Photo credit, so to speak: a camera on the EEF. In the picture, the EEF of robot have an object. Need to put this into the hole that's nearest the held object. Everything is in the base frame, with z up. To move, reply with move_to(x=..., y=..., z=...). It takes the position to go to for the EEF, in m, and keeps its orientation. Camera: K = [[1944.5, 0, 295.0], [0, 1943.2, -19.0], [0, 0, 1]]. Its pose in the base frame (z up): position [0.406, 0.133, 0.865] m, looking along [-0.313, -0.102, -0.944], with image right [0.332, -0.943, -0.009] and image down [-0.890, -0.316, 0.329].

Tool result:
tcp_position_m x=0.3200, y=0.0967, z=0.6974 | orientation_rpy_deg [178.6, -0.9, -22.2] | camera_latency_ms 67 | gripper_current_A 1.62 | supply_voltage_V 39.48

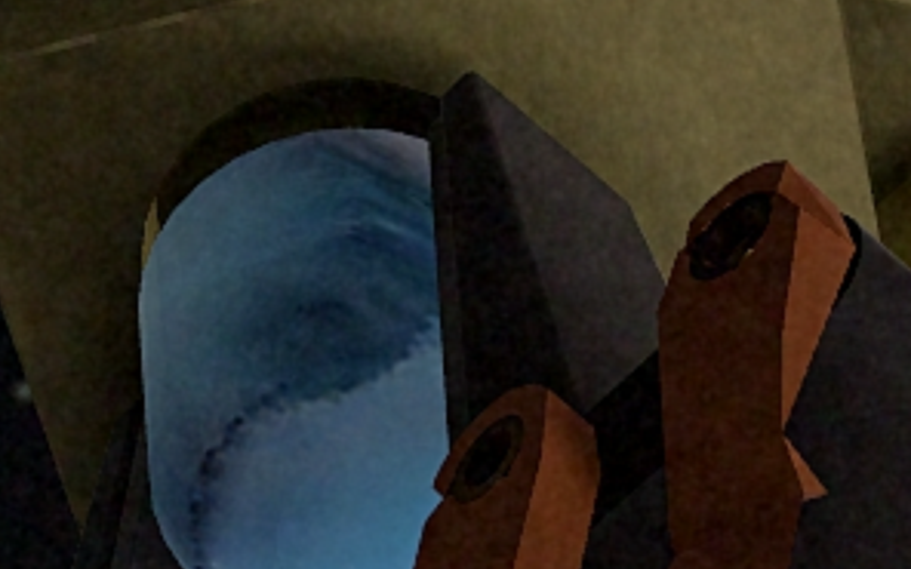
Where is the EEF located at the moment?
x=0.3200, y=0.0967, z=0.6974
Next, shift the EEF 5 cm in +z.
move_to(x=0.3200, y=0.0967, z=0.7474)
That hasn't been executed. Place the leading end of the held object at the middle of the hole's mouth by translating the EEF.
move_to(x=0.3201, y=0.0961, z=0.6898)
